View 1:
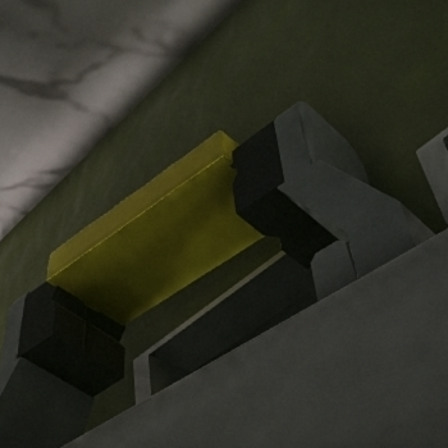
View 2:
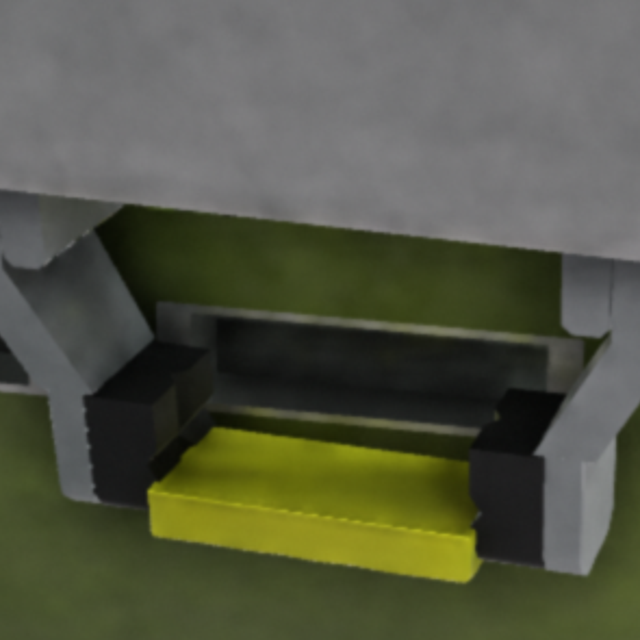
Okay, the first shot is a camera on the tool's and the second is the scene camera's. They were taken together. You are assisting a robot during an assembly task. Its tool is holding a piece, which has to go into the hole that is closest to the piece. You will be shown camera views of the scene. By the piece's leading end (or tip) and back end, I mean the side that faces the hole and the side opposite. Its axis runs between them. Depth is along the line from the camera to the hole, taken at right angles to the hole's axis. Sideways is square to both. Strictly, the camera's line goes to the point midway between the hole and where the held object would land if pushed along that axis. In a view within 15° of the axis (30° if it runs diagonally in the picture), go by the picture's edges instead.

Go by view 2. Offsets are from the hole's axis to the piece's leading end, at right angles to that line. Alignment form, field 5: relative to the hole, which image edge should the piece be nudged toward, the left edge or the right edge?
Left edge

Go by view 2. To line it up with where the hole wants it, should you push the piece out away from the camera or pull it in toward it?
Pull in

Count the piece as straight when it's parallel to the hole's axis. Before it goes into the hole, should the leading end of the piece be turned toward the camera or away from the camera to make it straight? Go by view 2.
away

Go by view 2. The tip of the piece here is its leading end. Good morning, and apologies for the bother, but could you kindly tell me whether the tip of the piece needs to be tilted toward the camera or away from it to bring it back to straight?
Away

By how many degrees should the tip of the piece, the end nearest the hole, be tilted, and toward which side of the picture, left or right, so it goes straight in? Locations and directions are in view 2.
4° to the left
